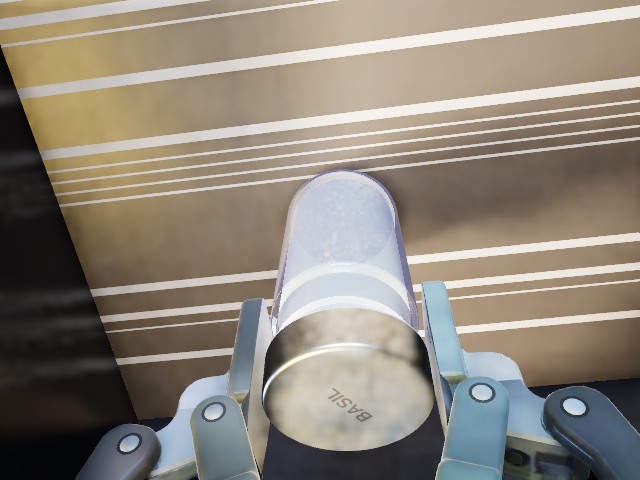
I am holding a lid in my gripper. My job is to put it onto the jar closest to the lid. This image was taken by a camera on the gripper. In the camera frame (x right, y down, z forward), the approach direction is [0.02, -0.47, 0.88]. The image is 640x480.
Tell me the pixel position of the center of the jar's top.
[344, 329]
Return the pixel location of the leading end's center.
[346, 362]
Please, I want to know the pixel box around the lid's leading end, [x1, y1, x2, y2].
[265, 305, 427, 411]
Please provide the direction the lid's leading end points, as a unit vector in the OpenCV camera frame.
[0.01, -0.63, 0.78]
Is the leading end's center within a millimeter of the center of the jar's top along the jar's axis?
No
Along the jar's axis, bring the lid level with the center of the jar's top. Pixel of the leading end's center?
[345, 334]
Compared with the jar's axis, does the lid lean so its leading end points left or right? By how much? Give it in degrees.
Left, 1°
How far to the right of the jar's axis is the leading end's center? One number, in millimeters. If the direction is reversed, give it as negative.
0.4
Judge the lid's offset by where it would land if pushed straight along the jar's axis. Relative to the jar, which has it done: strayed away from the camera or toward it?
away
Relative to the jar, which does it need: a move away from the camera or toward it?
toward
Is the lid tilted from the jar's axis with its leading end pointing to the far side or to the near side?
Near side
